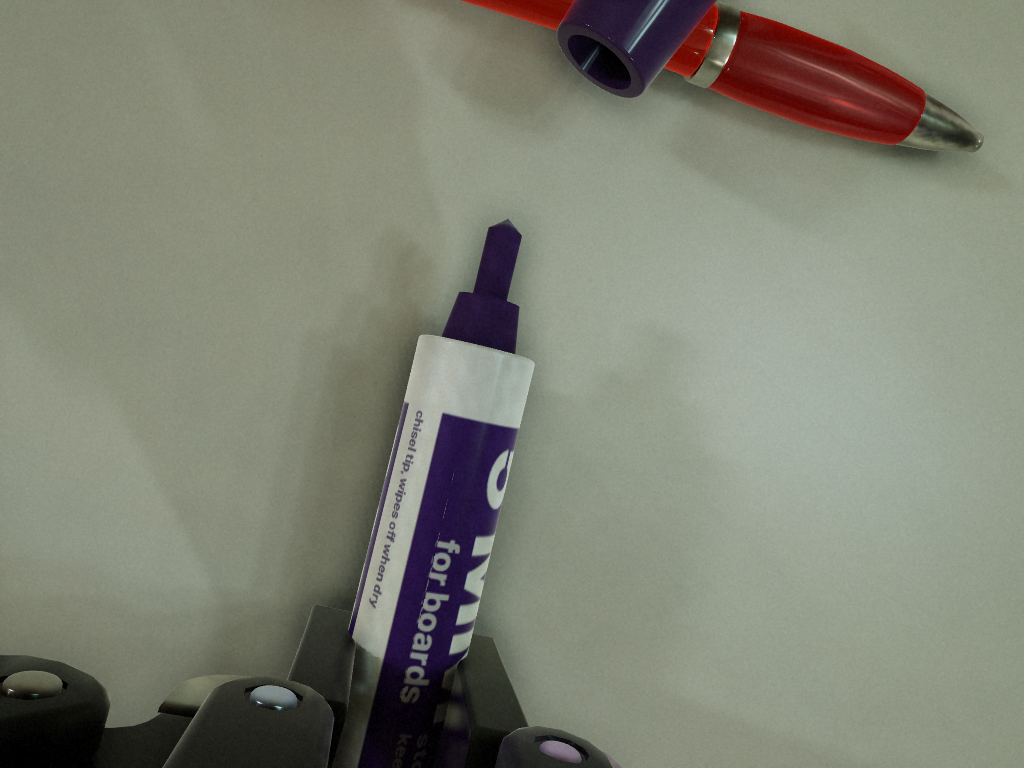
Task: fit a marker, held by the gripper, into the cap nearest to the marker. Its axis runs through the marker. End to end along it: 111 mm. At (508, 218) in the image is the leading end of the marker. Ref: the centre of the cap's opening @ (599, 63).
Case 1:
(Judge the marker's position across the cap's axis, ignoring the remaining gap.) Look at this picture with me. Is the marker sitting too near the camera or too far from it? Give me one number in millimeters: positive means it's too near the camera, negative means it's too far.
+3.1 mm
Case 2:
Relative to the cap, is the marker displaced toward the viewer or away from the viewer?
Toward the viewer
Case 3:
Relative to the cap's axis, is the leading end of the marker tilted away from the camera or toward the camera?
away
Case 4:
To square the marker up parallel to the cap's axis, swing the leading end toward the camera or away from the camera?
toward
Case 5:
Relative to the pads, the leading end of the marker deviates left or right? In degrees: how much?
left, 1°
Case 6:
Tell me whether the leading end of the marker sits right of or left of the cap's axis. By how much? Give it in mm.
right, 2.0 mm
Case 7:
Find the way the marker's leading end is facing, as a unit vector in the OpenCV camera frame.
[0.23, -0.97, 0.01]
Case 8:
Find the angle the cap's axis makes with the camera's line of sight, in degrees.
67°
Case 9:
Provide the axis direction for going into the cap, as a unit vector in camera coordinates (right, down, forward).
[0.57, -0.82, 0.00]
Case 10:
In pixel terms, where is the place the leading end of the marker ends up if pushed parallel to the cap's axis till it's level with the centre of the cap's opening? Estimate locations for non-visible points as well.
(615, 63)
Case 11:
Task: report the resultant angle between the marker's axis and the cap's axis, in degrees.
21°
